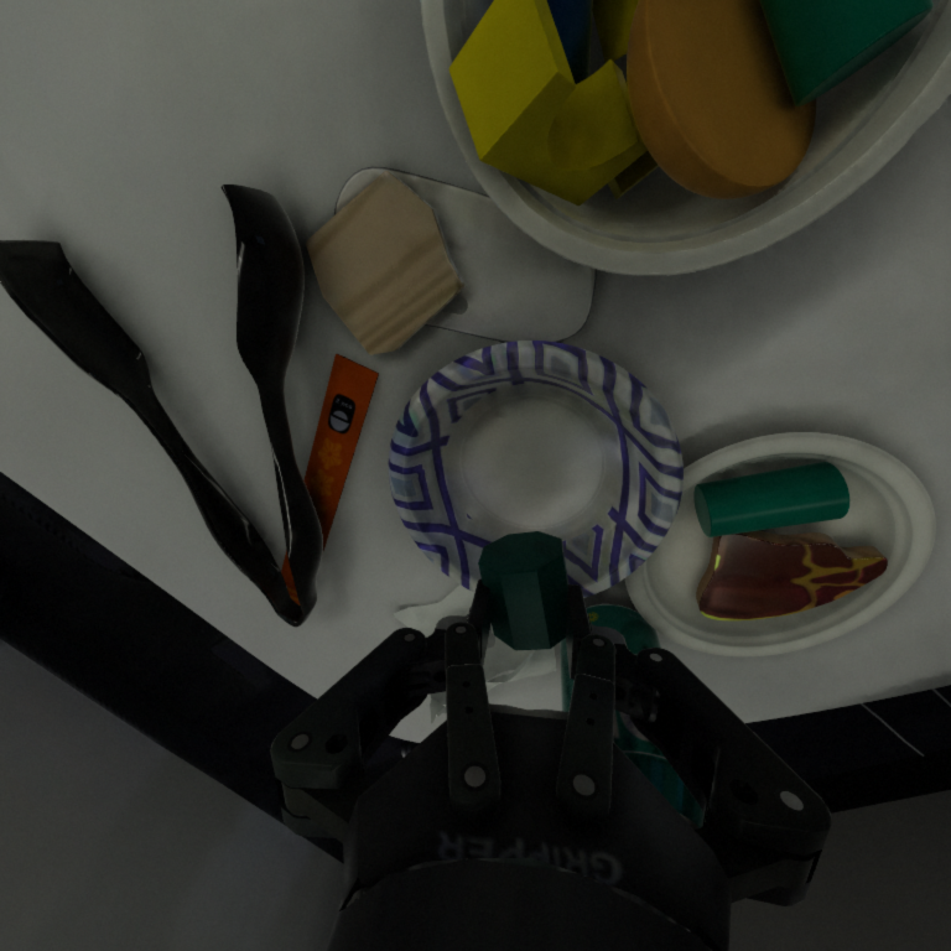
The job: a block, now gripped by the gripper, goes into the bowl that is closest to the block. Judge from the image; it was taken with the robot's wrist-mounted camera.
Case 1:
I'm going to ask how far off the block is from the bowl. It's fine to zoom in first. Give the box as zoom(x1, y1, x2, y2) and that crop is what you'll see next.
zoom(280, 270, 820, 810)
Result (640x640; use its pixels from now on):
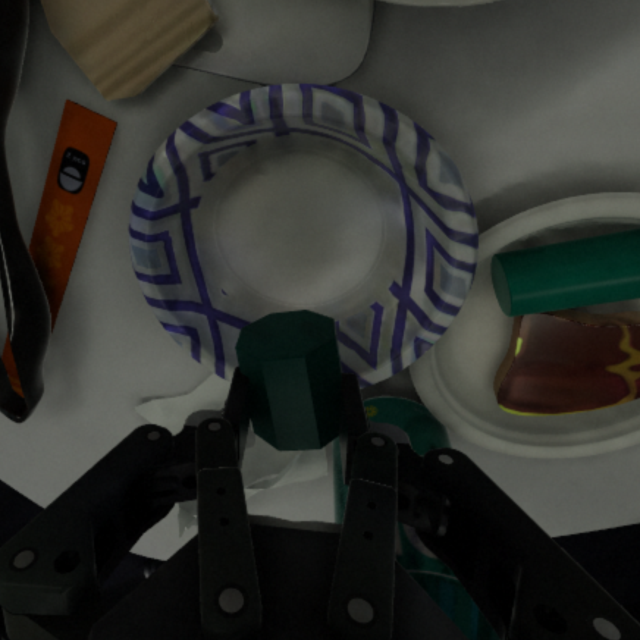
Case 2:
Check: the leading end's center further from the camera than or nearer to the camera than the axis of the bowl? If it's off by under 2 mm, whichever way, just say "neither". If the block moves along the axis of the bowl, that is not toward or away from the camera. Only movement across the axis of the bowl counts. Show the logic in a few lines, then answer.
Leading end at (295, 352), bowl at (291, 268)
Gap along the axis ≈ 14.6 mm
Pushed straight in, it lands at (296, 331)
Its miss has a component of 62.3 px further from the camera
Scale that way ≈ 1.88 px/mm
Offset = 62.3 / 1.88 = 33.1 mm
=> further
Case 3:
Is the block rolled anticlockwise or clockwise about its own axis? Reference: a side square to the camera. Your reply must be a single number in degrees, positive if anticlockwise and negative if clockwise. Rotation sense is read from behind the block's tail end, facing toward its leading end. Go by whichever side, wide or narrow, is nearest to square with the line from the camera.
13
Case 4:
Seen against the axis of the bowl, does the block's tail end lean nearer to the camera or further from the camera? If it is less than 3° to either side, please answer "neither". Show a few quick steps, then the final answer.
Leading end at (295, 352)
30 mm back along its center line: (292, 393)
If it were straight, that would be at (292, 402)
The difference has a component of 8.6 px nearer to the camera
At about 1.98 px/mm, that's 8.6 / 1.98 = 4.3 mm
Its tail end leans asin(4.3 / 30) = 8° that way, so its leading end points further from the camera
=> nearer
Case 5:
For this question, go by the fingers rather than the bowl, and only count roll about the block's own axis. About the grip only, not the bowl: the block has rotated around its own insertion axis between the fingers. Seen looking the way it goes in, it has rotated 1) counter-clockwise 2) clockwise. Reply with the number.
1
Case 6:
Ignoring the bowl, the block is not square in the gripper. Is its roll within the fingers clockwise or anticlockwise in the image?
Anticlockwise
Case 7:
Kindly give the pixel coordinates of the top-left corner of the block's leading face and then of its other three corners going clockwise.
(266, 313), (310, 308), (323, 389), (282, 392)
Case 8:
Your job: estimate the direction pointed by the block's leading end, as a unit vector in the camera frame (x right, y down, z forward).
[0.16, -0.31, 0.94]
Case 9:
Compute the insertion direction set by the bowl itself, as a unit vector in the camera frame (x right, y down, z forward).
[0.16, -0.44, 0.88]
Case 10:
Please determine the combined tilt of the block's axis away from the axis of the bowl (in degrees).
8°
